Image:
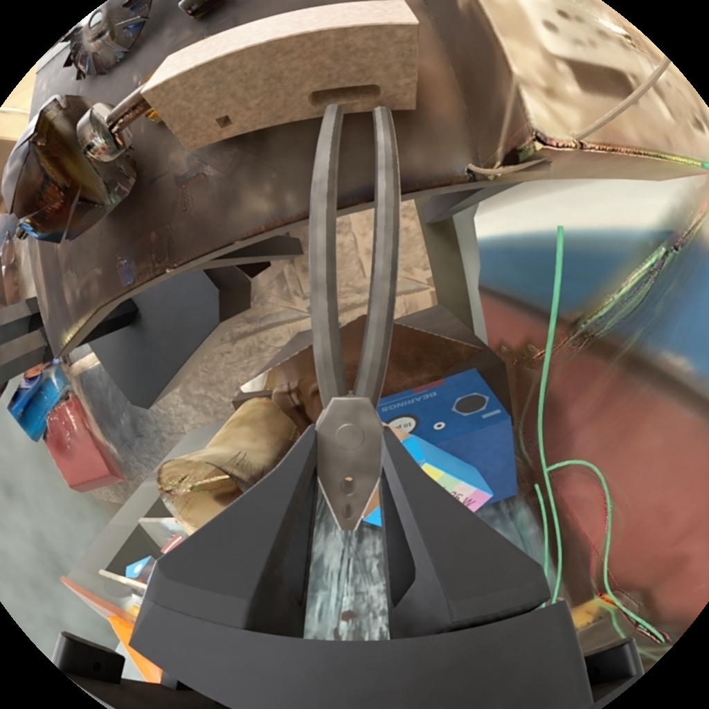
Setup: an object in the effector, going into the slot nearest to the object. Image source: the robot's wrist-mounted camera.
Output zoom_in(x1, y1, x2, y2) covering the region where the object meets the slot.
zoom_in(150, 0, 570, 420)
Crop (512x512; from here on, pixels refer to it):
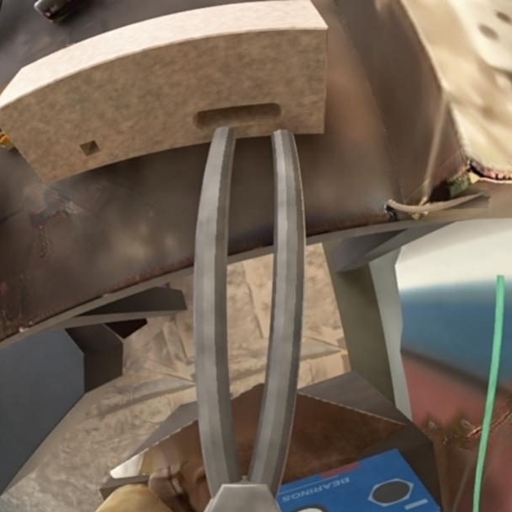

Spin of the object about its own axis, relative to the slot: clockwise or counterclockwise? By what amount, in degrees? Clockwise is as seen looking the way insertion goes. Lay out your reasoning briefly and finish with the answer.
Across its leading end, its midline runs from (214, 132) to (293, 135)
Matched to the slot, that would run from (214, 135) to (294, 132)
So it's rolled about 8° clockwise
Answer: clockwise, 8 deg

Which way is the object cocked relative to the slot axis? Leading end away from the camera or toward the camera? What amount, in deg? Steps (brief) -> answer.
Leading end at (254, 133)
50 mm back along its center line: (249, 268)
If it were straight, that would be at (262, 247)
The difference has a component of 26.2 px away from the camera
At about 2.09 px/mm, that's 26.2 / 2.09 = 12.5 mm
Its tail end leans asin(12.5 / 50) = 14° that way, so its leading end points toward the camera
Answer: toward, 14 deg

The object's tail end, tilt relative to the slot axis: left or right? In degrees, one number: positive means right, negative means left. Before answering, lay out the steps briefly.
Leading end at (254, 133)
50 mm back along its center line: (249, 268)
If it were straight, that would be at (262, 247)
The difference has a component of 13.5 px left
At about 3.81 px/mm, that's 13.5 / 3.81 = 3.5 mm
Its tail end leans asin(3.5 / 50) = 4° that way, so its leading end points right
Answer: -4

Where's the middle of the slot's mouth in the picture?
(238, 116)

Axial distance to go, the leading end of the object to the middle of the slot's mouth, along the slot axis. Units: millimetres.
11.4 mm

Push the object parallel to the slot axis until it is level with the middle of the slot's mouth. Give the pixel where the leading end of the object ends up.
(252, 115)
